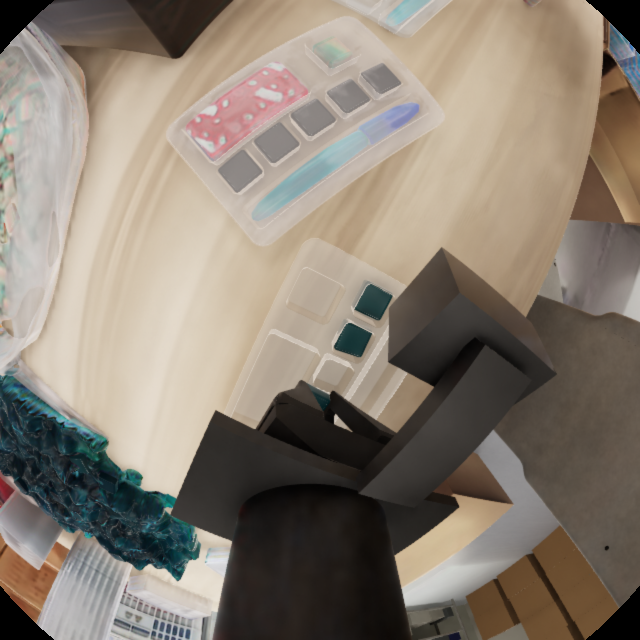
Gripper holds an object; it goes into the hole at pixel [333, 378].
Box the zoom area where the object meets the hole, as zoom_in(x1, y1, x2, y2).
zoom_in(240, 330, 380, 470)
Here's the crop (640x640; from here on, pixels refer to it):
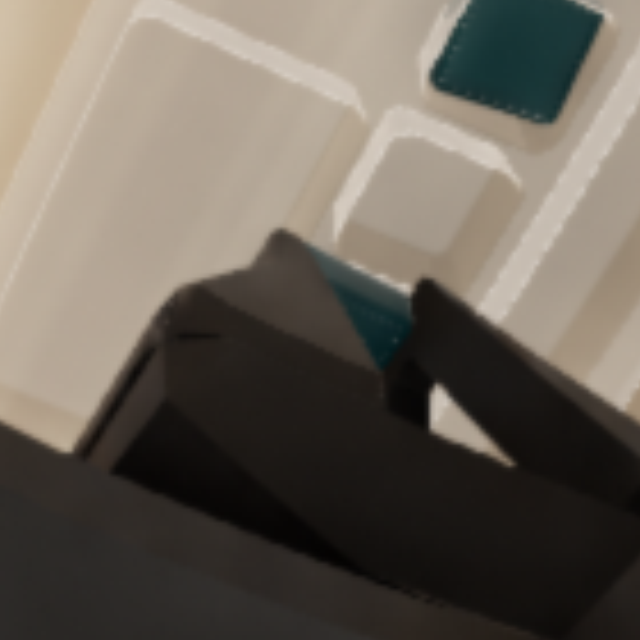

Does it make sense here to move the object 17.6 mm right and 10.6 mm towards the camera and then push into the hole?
Not yet. Tilt the object's back end 5 degrees right, pivoting on its leading end. Twist it 3 degrees counterclockwise, as seen from its back end. Then make that move, and slide it straight in.

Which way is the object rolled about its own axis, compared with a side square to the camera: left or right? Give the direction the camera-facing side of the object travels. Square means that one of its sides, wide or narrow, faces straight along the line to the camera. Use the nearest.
Right
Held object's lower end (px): (321, 312)
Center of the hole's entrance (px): (427, 220)
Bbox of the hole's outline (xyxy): [323, 126, 531, 307]
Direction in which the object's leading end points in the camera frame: [0.00, -0.29, 0.96]
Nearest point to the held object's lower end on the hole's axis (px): (430, 232)
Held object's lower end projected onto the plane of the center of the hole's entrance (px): (320, 300)
